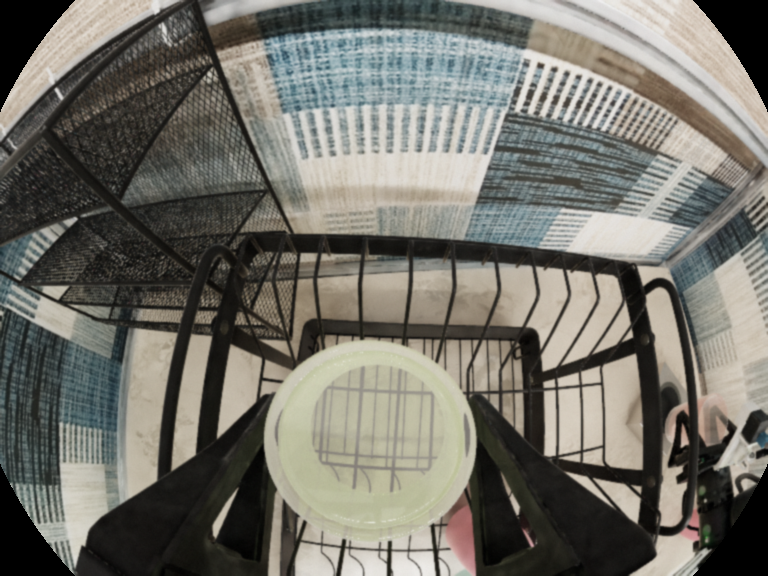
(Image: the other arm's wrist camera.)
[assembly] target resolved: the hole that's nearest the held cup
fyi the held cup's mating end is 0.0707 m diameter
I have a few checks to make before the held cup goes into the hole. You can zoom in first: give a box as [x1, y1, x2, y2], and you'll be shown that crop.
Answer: [600, 350, 750, 500]
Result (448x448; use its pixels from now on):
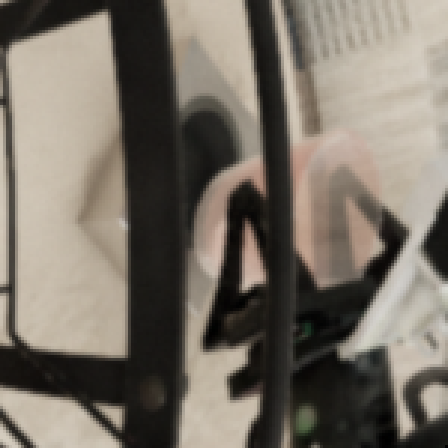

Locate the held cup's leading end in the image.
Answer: (228, 223)

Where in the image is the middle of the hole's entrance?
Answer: (205, 172)

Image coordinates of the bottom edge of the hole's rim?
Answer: (204, 235)

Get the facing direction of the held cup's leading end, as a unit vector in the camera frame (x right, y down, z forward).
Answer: [0.21, 0.39, 0.90]

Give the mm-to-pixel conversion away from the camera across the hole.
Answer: 0.9

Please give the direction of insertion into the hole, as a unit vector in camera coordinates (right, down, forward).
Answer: [0.00, 0.42, 0.91]

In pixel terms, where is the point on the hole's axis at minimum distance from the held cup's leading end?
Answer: (226, 168)

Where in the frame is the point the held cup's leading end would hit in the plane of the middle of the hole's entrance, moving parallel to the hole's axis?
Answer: (207, 225)

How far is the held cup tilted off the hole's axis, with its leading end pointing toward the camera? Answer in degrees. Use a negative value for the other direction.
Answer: -12

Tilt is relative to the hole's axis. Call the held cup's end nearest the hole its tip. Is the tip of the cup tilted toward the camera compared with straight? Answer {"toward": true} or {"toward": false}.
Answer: {"toward": false}

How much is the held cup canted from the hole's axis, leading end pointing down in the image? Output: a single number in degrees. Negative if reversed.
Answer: -3

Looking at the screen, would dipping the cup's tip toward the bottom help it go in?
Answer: Yes
